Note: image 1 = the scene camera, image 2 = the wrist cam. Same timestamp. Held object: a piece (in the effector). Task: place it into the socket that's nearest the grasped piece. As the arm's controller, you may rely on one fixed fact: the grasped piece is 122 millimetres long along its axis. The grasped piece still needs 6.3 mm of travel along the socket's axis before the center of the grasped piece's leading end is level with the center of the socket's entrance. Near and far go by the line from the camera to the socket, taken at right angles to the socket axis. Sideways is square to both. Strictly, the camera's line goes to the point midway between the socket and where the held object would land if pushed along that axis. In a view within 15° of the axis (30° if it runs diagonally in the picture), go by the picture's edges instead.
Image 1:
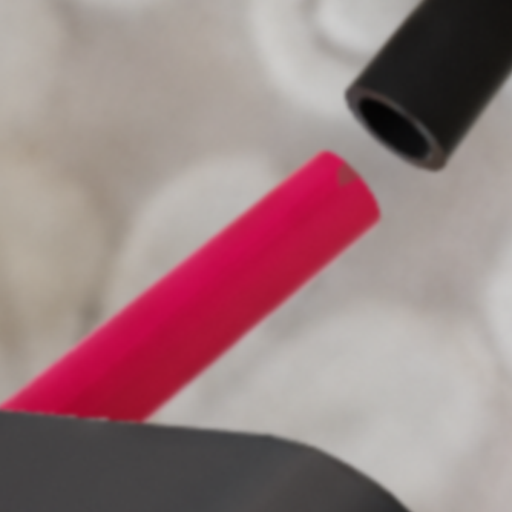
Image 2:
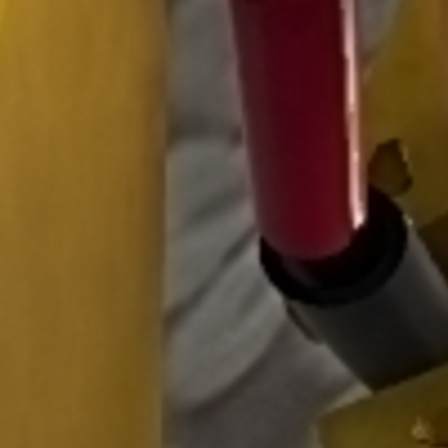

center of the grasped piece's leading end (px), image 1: (348, 188)
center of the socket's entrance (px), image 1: (394, 129)
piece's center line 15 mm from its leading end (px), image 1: (198, 311)
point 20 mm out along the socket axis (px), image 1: (238, 328)
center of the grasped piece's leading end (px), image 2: (310, 211)
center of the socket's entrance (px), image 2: (332, 241)
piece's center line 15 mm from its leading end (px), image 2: (300, 106)
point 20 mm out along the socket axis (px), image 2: (257, 136)
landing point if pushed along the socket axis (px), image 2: (331, 241)
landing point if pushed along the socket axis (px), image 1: (394, 129)
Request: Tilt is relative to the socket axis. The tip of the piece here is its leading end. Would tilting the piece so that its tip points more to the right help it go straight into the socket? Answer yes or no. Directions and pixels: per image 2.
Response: yes
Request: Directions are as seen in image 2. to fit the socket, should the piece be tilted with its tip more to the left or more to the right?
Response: right
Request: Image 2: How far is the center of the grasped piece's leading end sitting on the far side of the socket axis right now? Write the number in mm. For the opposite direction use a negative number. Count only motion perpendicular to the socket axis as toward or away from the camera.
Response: 0.0
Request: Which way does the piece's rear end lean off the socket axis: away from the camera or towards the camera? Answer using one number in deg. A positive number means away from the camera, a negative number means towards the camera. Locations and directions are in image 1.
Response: -4
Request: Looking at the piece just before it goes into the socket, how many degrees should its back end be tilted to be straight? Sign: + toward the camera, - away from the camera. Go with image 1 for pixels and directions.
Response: -4°
